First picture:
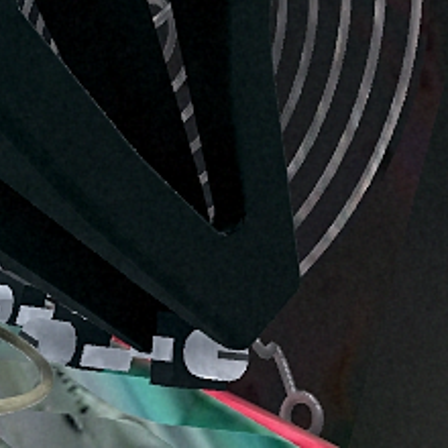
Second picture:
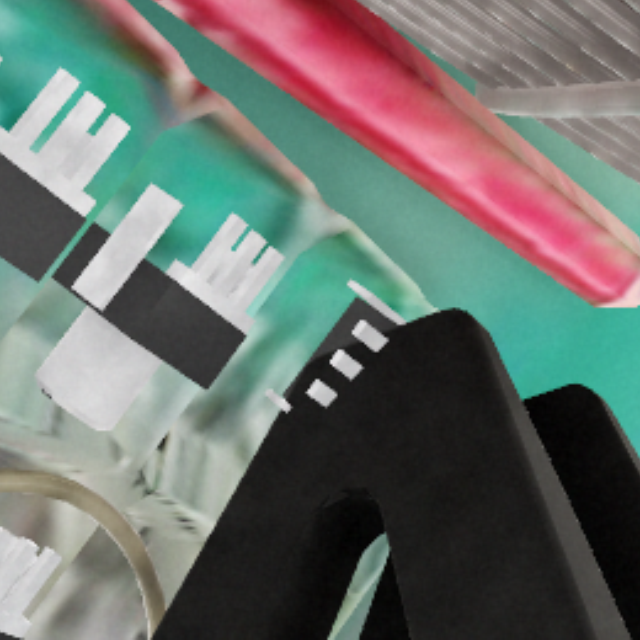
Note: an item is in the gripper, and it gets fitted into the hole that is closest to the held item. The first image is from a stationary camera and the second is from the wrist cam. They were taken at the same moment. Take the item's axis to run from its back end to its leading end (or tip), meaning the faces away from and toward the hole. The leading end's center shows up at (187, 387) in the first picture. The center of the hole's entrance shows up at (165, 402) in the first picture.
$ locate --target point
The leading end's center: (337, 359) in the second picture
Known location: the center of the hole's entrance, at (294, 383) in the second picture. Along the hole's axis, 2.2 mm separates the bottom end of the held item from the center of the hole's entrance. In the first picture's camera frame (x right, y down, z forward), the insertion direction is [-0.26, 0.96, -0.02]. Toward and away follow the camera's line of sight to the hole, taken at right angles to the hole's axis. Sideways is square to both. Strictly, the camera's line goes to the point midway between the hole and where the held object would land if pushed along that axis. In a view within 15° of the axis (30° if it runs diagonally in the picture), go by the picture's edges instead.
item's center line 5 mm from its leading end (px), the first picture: (190, 349)
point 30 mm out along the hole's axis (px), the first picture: (224, 183)
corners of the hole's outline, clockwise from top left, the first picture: (58, 369), (191, 386), (274, 435), (133, 421)
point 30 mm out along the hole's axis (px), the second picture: (592, 599)
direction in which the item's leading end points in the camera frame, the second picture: [-0.56, -0.29, 0.78]
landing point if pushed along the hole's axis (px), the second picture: (318, 346)
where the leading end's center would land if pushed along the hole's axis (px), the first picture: (183, 403)
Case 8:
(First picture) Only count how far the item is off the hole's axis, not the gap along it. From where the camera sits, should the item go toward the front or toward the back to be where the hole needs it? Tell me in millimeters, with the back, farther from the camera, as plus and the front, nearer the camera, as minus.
-2.5 mm
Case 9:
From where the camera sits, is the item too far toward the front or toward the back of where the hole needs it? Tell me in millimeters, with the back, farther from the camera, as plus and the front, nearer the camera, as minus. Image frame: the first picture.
+2.5 mm
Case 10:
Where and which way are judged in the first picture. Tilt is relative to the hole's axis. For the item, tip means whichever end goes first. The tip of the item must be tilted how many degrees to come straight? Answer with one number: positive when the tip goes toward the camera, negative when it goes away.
-10°
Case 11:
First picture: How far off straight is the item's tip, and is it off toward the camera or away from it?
10°, toward the camera
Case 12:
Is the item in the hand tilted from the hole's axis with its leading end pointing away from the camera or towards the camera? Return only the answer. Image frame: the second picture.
away
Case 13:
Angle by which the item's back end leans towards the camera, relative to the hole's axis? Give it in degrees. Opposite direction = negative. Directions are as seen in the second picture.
+15
